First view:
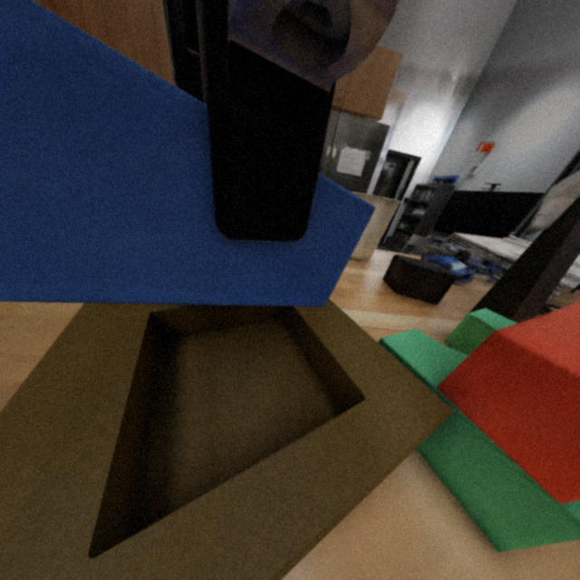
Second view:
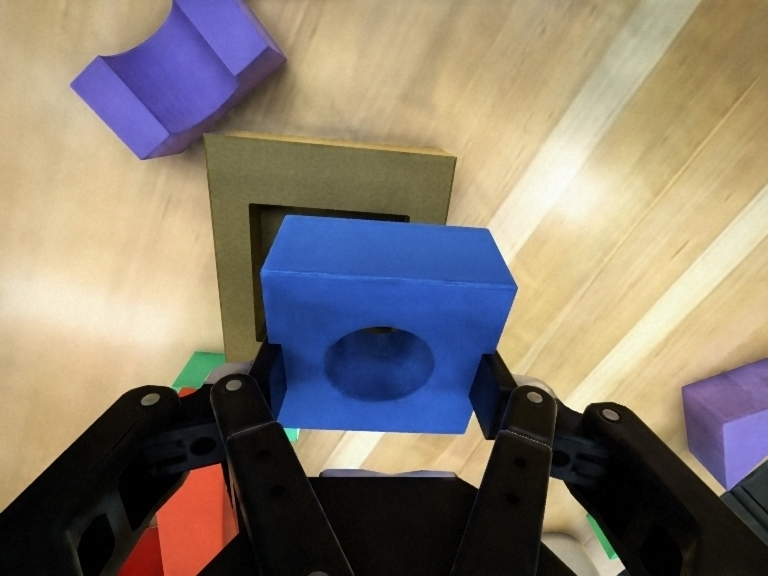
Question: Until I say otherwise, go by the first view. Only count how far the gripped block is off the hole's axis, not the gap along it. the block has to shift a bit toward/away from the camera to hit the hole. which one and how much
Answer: toward, 23.4 mm

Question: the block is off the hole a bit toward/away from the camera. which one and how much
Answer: away, 23.4 mm

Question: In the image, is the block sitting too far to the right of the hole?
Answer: No

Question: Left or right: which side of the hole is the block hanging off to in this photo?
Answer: left

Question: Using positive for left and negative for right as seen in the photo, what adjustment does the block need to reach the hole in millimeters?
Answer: -12.4 mm

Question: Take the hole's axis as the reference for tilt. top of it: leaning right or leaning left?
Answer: right

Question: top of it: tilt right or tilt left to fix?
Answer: left

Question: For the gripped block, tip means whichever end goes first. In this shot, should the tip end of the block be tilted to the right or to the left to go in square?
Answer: It should be tilted to the right.

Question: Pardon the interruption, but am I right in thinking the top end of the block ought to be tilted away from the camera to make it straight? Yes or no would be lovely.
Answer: No
